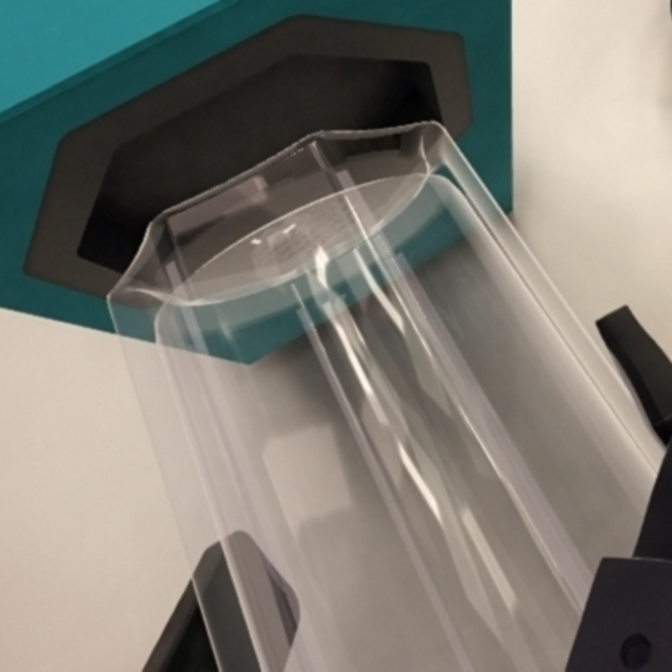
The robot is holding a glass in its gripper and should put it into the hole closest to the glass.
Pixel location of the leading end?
(297, 221)
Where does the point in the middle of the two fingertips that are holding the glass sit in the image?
(437, 434)
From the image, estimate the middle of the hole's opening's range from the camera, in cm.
13.1 cm
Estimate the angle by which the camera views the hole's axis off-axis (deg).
62 deg
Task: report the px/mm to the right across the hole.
5.2
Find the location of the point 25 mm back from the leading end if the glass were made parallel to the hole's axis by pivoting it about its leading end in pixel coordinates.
(354, 332)
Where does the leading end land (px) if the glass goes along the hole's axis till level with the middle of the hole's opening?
(280, 189)
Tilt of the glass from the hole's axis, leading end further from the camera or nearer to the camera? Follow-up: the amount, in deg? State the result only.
Nearer, 5 deg
